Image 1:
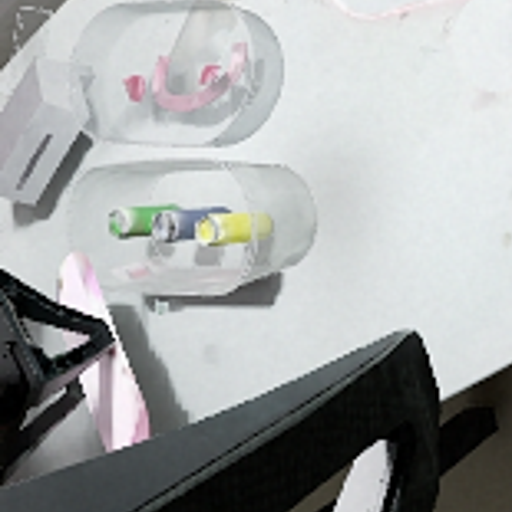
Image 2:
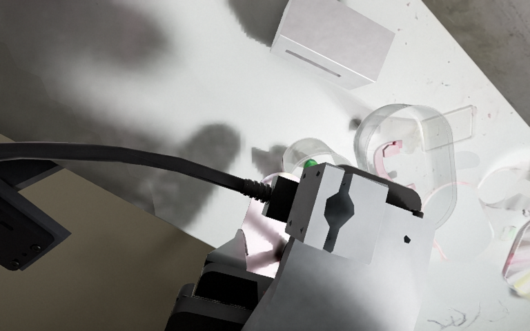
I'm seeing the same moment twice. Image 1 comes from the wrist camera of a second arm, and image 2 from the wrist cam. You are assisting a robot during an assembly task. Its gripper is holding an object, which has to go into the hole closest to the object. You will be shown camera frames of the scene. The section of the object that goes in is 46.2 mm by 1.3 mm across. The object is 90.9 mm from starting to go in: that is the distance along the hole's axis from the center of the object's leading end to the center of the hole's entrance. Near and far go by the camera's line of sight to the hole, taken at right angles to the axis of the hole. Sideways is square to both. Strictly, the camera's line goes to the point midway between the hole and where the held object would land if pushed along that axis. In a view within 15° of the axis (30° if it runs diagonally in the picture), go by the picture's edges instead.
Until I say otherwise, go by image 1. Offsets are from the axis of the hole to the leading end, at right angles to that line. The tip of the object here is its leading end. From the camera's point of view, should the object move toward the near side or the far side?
Toward the far side.
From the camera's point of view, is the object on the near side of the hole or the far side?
The near side.
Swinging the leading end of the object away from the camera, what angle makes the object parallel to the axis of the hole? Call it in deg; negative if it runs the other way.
-1.0
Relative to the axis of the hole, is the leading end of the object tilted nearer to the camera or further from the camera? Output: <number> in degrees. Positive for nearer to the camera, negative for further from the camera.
-1.0
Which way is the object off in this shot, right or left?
It's off to the right.
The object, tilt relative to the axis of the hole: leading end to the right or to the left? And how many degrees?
Right, 0.2°
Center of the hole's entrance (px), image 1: (33, 162)
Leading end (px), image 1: (64, 261)
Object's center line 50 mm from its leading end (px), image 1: (88, 334)
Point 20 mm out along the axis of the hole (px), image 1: (38, 186)
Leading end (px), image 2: (290, 173)
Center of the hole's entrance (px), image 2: (314, 63)
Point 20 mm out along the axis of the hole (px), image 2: (305, 87)
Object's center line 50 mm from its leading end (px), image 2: (270, 228)
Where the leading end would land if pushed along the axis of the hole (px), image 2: (331, 68)
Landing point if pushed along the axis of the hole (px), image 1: (33, 145)
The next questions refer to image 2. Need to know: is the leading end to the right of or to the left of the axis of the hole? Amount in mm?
Right, 14.7 mm
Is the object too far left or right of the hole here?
right
